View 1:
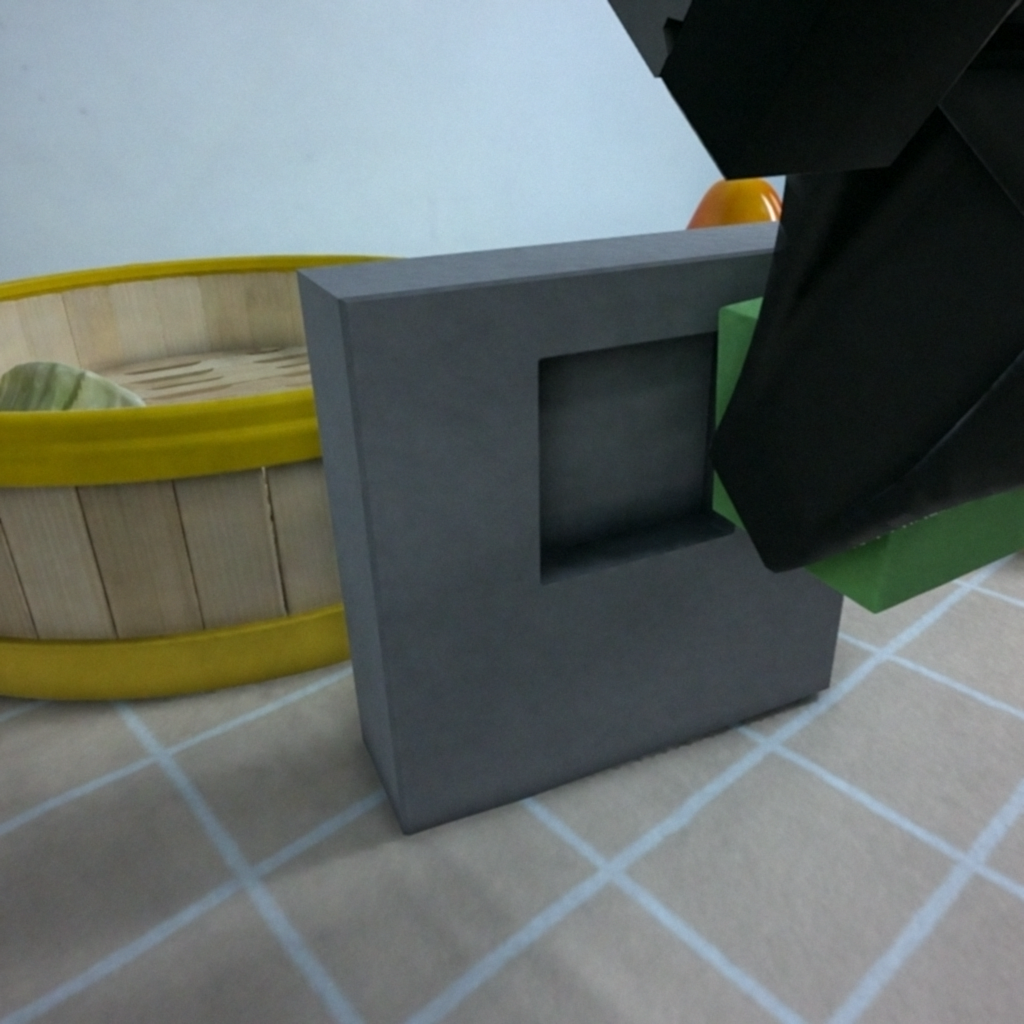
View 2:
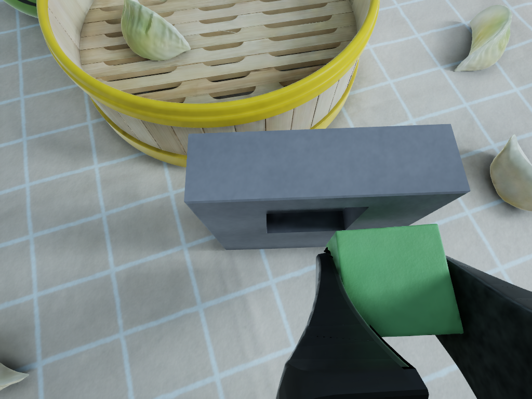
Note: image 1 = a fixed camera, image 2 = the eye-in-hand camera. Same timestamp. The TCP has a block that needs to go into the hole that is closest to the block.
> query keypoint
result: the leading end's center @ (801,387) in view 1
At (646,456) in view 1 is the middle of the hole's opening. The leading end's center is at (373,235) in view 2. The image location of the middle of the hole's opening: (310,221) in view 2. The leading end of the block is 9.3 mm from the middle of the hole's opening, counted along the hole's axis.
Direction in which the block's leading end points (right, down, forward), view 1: [-0.43, -0.41, 0.80]
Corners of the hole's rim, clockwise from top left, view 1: (535,358), (753,324), (734,534), (540,586)
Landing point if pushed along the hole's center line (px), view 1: (762,373)
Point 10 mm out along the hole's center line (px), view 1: (681,477)
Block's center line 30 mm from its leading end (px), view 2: (387,316)

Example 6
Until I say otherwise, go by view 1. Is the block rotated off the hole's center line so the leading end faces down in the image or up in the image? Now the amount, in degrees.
Up, 1°
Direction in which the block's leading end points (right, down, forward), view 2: [-0.05, -0.95, 0.30]

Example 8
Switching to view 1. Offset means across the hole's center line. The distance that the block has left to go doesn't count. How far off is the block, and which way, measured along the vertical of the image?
20.4 mm toward the top

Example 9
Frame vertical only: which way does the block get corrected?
Toward the bottom

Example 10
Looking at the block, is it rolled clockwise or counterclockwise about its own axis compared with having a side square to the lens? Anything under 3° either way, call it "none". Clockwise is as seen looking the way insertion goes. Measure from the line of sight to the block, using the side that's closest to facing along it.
Counterclockwise

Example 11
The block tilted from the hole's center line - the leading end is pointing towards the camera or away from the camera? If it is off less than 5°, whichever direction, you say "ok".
ok

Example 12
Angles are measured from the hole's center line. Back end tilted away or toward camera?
away
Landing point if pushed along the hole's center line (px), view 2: (369,213)

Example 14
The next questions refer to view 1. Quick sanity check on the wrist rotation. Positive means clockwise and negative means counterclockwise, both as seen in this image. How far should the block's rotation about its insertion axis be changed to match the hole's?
5°

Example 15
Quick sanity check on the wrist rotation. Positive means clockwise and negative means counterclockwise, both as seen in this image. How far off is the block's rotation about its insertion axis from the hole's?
-5°

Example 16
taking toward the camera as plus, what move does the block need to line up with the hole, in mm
+14.6 mm

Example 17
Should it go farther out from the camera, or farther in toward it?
Farther in toward the camera, 14.6 mm.

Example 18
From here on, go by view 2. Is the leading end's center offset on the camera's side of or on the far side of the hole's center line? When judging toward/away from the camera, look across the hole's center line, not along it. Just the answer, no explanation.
Camera's side

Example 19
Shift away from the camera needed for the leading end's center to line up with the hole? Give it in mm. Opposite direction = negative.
4.6
